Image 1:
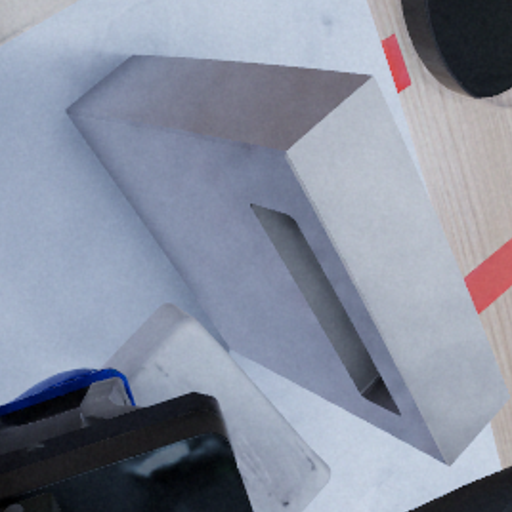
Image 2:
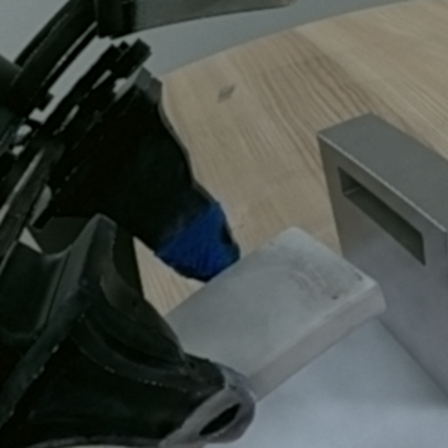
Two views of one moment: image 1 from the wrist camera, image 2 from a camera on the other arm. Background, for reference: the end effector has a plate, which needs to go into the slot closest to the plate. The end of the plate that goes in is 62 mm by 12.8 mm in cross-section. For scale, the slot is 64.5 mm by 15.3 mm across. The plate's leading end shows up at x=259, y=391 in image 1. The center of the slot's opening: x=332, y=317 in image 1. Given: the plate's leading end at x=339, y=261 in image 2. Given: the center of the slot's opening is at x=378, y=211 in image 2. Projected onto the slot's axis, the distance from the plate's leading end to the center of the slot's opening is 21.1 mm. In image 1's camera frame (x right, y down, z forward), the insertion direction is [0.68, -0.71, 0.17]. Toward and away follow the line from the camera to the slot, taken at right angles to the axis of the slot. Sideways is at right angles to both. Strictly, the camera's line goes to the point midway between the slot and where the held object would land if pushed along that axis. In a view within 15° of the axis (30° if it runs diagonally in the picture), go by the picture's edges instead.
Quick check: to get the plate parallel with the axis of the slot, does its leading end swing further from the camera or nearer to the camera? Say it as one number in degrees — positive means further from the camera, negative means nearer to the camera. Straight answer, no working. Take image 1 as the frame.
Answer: 6
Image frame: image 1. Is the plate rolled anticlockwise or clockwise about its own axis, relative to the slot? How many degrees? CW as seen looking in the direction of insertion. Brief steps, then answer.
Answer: Across its leading end, its midline runs from x=182, y=304 to x=324, y=465
Matched to the slot, that would run from x=187, y=307 to x=318, y=461
So it's rolled about 4° anticlockwise
Answer: Anticlockwise, 4 degrees
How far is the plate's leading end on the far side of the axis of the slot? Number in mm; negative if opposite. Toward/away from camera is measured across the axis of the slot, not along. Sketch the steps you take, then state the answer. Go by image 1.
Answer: Image 1: leading end at x=259, y=391, slot at x=332, y=317
Image 2: leading end at x=339, y=261, slot at x=378, y=211
Let g be the gap along the axis, d the offset away from image 1's camera, and s the offset to the right in image 1
s ≈ 0.1 mm
In image 1 it looks 23.7 mm out along the axis: 0.94 g + 0.34 d = 23.7
In image 2 it looks 11.3 mm across the axis (down is positive): 1.0 d - 0.07 s = 11.3
Solving: g = 21.1 mm, d = 11.3 mm
Answer: 11.3
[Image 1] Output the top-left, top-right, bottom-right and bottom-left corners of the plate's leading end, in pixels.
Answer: x=169, y=297, x=195, y=311, x=338, y=475, x=310, y=455
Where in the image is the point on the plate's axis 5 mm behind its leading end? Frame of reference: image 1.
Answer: x=244, y=406
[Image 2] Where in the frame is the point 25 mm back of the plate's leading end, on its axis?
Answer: x=281, y=299
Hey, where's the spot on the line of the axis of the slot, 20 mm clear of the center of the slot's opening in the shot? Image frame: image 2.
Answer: x=329, y=233
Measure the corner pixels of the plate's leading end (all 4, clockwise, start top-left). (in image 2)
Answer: x=296, y=222, x=381, y=282, x=389, y=308, x=306, y=246
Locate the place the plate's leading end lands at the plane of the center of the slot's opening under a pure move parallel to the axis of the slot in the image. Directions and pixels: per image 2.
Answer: x=390, y=237
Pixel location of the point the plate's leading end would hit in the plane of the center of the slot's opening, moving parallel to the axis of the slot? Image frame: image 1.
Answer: x=320, y=329
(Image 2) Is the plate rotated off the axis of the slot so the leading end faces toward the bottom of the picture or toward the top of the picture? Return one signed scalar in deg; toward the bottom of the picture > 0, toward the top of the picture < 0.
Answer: -6
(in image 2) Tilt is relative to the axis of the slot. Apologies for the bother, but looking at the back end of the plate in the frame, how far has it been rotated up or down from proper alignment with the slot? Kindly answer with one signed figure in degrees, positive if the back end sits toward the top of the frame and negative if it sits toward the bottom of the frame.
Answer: -6°
